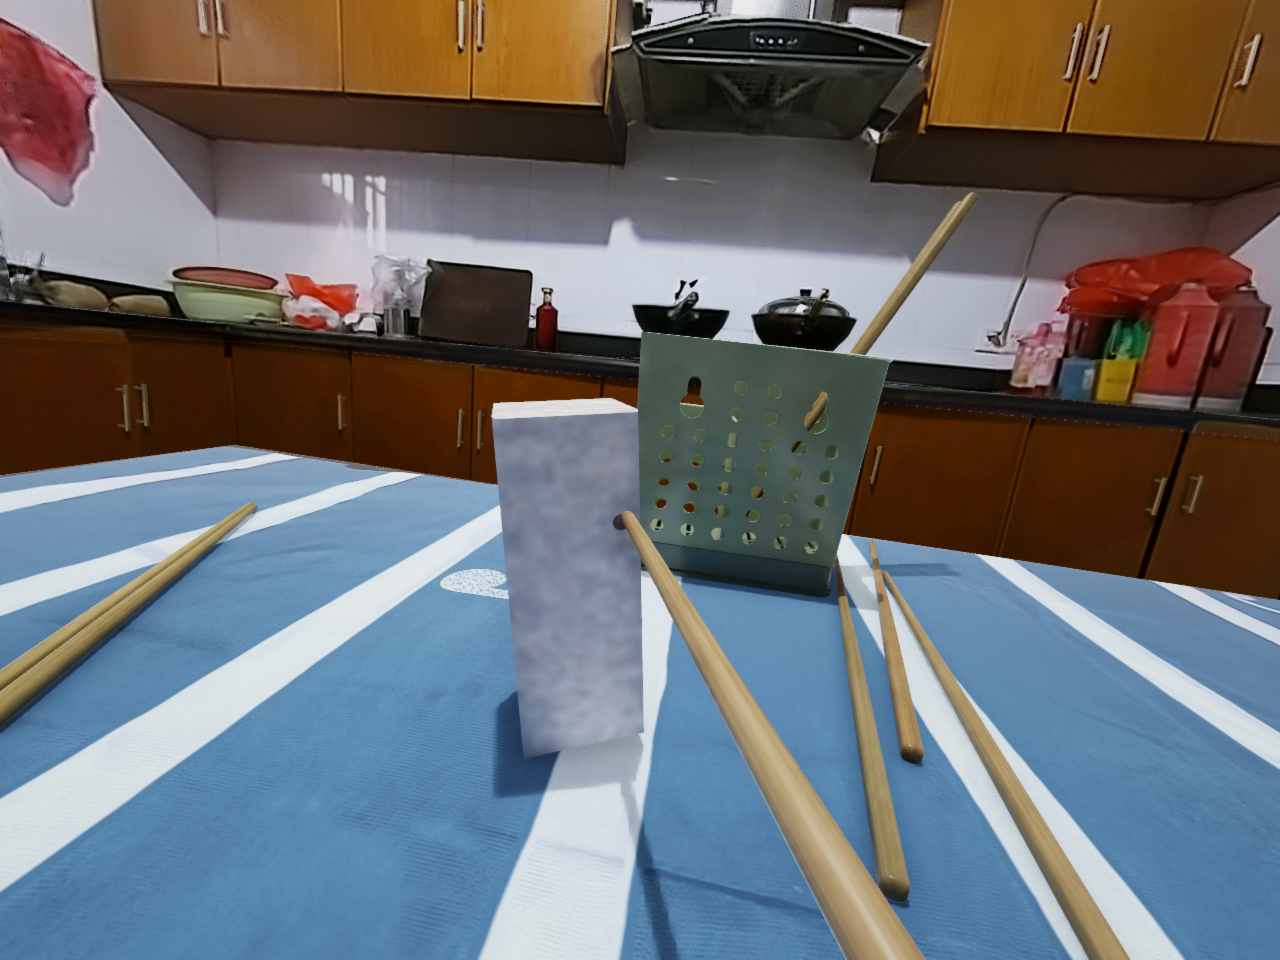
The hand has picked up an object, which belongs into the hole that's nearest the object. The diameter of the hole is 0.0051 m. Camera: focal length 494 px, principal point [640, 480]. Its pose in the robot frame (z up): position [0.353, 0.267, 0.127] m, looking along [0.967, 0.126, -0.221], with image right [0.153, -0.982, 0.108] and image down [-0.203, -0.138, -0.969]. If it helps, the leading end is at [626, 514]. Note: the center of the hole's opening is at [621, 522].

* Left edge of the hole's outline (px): [612, 522]
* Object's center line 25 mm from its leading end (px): [647, 551]
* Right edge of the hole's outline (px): [629, 521]
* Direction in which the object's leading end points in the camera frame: [-0.23, -0.29, 0.93]
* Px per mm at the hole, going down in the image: 3.2
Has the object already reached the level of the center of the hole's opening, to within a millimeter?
No
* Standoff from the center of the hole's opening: 2.8 mm
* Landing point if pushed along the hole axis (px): [624, 512]
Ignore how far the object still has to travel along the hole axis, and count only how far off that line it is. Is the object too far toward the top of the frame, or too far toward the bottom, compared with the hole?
Too far toward the top
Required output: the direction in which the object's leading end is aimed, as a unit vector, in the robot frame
[0.92, 0.39, 0.05]
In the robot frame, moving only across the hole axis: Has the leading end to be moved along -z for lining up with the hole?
Yes
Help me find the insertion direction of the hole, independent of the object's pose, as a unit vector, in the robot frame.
[0.91, 0.41, 0.00]
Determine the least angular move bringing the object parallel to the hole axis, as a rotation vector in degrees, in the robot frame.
[-1, 3, 1]
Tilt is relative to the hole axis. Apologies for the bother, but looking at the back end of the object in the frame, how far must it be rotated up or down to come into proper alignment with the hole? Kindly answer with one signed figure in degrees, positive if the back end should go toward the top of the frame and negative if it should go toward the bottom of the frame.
+2.8°
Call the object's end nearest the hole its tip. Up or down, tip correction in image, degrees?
Down 2.8°
